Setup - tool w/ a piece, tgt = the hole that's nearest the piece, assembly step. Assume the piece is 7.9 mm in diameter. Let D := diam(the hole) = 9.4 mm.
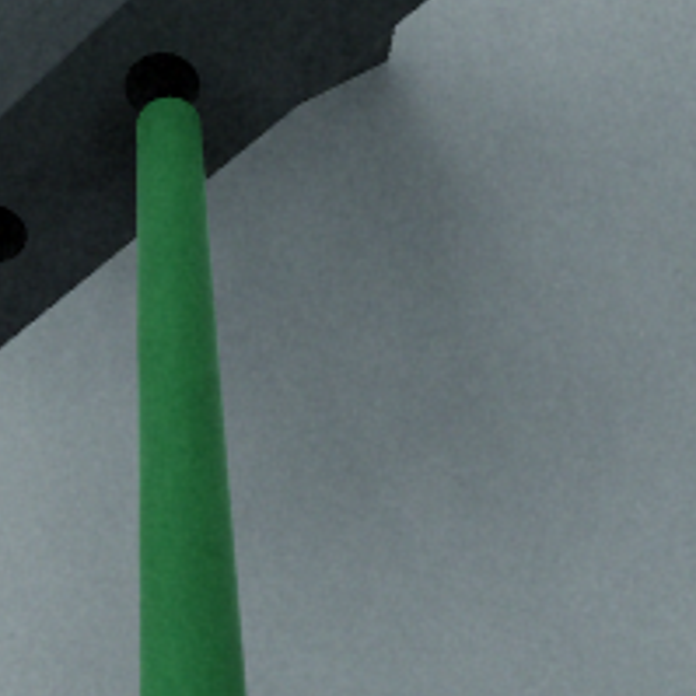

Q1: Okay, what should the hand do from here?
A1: Swing the piece's rear end 2 deg away from the camera, pivoting on its leading end. Move the piece 1 mm left and 3 mm towards the camera. Then guide it straight in.
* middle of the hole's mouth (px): (162, 86)
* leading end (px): (168, 125)
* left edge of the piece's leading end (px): (136, 126)
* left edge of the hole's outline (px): (124, 87)
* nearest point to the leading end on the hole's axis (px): (162, 106)
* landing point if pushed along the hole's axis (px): (168, 105)
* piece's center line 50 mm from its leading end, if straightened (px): (172, 390)
